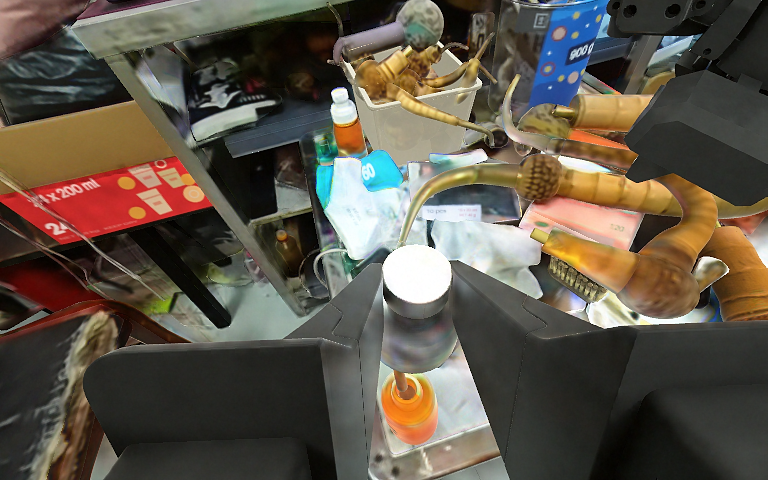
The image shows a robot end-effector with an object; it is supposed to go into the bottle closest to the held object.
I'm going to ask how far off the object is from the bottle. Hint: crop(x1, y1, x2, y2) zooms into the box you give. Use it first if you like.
crop(360, 360, 460, 460)
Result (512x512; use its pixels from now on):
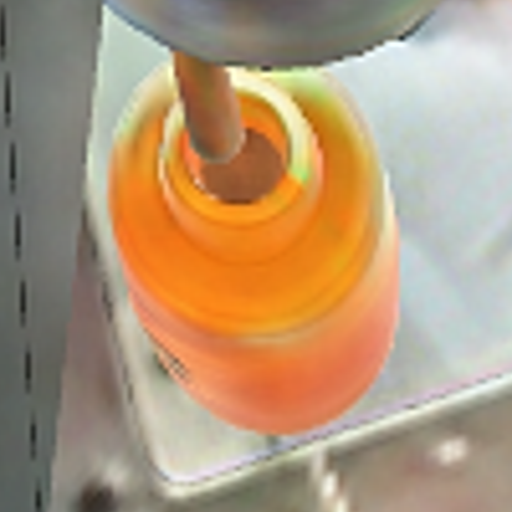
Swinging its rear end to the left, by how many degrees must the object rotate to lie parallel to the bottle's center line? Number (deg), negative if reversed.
+6
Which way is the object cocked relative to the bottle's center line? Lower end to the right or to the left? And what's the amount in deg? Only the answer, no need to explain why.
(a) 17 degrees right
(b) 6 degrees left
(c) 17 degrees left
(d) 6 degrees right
b
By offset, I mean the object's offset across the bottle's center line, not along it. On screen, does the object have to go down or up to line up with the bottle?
Up
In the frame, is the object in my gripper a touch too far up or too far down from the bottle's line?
down
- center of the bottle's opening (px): [235, 144]
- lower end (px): [215, 135]
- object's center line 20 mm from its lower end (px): [220, 84]
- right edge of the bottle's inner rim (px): [289, 142]
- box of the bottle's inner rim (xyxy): [182, 89, 288, 201]
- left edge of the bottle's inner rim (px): [182, 145]
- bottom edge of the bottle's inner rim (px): [237, 202]
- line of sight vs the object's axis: 15 degrees
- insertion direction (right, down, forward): [0.12, 0.62, 0.78]
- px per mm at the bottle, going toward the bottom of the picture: 7.7
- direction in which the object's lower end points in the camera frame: [0.02, 0.63, 0.77]
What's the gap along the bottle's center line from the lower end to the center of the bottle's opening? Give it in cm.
Can't tell exactly from nearly end-on: about 1.10 to 3.80 cm. A look from the side would settle it.
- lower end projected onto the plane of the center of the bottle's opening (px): [232, 197]
